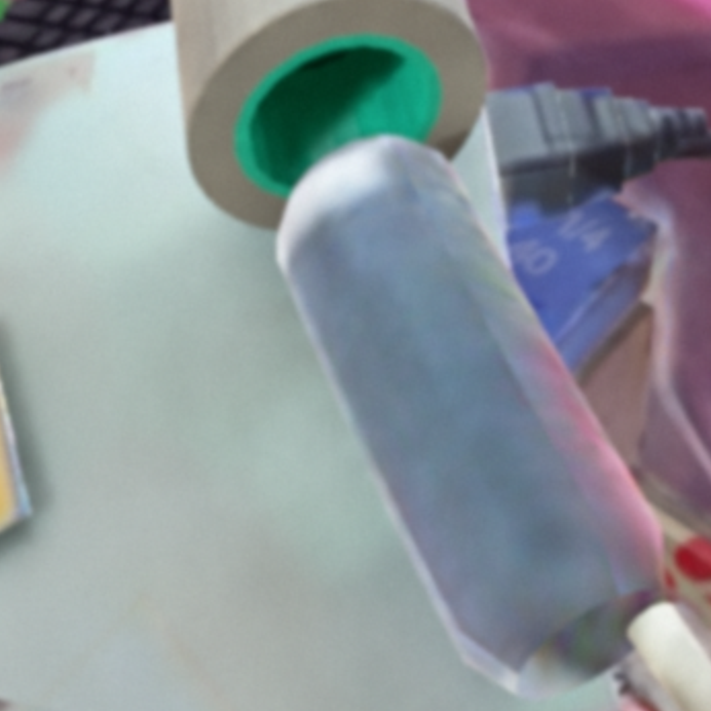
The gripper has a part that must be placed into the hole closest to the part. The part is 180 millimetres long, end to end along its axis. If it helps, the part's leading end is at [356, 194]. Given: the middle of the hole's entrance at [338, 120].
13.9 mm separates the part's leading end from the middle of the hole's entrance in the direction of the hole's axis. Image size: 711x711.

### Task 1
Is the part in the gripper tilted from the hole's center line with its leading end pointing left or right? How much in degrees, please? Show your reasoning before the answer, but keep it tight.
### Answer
Leading end at [356, 194]
50 mm back along its center line: [536, 524]
If it were straight, that would be at [473, 561]
The difference has a component of 71.4 px right
At about 10.47 px/mm, that's 71.4 / 10.47 = 6.8 mm
Its rear end leans asin(6.8 / 50) = 8° that way, so its leading end points left
Answer: 8° left
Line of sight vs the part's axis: 45°
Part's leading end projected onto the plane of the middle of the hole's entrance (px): [336, 119]
